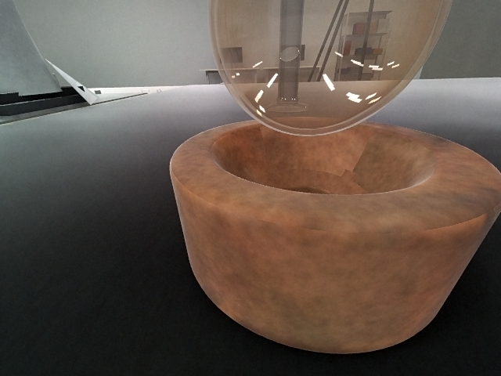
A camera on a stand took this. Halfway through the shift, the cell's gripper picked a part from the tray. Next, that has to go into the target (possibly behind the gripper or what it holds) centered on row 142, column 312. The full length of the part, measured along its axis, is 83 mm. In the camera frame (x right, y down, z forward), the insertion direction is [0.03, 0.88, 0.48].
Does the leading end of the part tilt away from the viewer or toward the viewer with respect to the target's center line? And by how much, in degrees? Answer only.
1° toward
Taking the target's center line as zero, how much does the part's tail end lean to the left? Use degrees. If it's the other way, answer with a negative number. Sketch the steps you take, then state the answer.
Leading end at (303, 133)
20 mm back along its center line: (312, 49)
If it were straight, that would be at (310, 49)
The difference has a component of 1.2 px to the right
At about 4.33 px/mm, that's 1.2 / 4.33 = 0.3 mm
Its tail end leans asin(0.3 / 20) = 1° that way, so its leading end points to the left
Final answer: -1
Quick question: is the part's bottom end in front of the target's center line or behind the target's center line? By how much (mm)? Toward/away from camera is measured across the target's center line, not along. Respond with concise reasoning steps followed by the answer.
Leading end at (303, 133), target at (312, 142)
Gap along the axis ≈ 2.5 mm
Pushed straight in, it lands at (302, 141)
Its miss has a component of 0.2 px away from the viewer
Scale that way ≈ 1.03 px/mm
Offset = 0.2 / 1.03 = 0.2 mm
Final answer: 0.2 mm behind
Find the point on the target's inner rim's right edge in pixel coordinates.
(428, 147)
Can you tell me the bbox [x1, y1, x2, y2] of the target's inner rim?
[210, 121, 438, 191]
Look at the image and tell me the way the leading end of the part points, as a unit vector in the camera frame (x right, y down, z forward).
[0.01, 0.89, 0.46]
